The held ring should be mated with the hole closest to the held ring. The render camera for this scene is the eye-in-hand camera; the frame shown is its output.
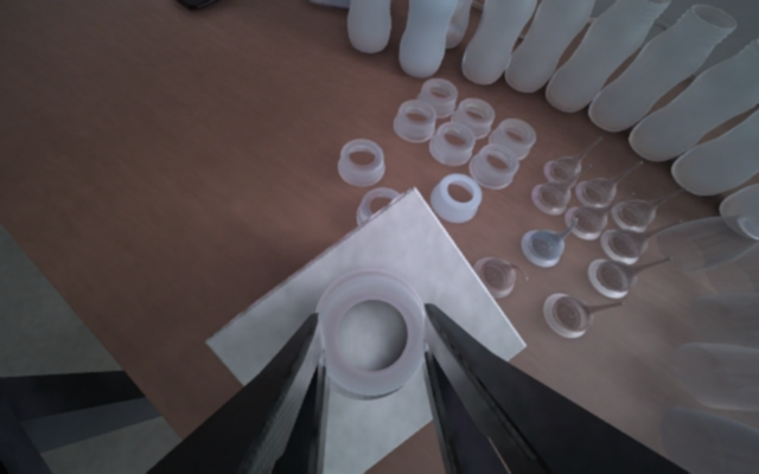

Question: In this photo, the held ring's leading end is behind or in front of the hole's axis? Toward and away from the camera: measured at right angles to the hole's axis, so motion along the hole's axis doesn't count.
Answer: In front

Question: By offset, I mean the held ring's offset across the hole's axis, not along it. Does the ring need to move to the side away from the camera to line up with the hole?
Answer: Yes

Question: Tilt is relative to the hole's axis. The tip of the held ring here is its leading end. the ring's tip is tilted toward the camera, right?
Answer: no

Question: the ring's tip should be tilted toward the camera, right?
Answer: yes

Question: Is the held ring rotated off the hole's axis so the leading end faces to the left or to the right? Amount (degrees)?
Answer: 0°
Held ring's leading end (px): (371, 322)
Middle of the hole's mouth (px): (368, 347)
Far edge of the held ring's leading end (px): (377, 379)
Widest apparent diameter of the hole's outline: 112 px
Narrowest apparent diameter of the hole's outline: 105 px
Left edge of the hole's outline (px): (312, 356)
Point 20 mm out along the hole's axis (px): (371, 375)
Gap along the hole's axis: 5 mm
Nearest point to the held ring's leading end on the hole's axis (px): (368, 353)
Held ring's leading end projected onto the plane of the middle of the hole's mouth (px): (370, 318)
